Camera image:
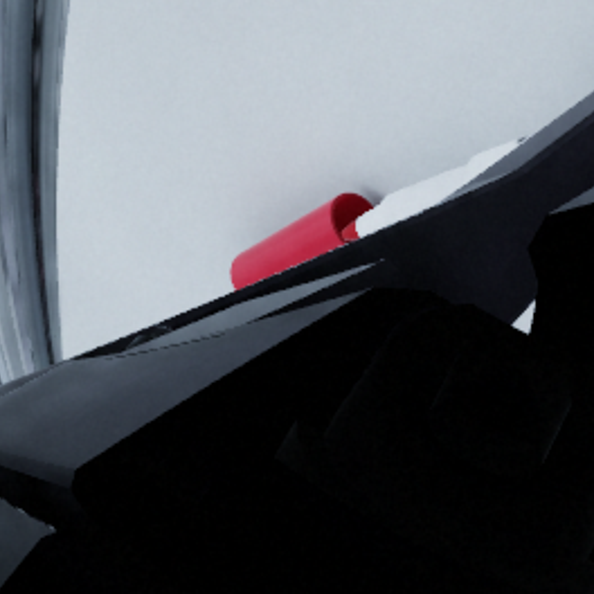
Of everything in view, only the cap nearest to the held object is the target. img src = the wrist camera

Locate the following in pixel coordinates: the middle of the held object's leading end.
[344, 234]
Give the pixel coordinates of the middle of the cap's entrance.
[356, 221]
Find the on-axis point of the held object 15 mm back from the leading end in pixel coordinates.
[398, 218]
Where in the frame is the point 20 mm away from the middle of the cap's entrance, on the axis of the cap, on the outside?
[427, 180]
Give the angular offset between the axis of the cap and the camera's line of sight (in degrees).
40 deg
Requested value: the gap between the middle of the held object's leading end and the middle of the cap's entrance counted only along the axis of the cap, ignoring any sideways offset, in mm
0.9 mm
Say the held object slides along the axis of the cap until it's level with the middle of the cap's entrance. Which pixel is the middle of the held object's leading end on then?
[341, 236]
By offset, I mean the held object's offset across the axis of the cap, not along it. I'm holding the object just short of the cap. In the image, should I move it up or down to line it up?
up
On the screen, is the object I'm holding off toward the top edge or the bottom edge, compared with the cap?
bottom
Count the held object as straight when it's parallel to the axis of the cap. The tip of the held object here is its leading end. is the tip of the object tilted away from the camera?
yes
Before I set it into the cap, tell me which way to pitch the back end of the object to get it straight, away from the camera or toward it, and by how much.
Away from the camera by 3°
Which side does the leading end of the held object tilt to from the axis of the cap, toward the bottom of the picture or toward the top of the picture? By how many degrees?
up, 7 deg
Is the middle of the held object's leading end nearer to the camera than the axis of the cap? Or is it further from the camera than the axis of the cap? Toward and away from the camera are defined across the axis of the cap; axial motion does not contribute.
nearer
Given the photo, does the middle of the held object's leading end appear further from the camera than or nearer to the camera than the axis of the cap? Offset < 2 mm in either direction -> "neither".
nearer
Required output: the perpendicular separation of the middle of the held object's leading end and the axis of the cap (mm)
4.7 mm
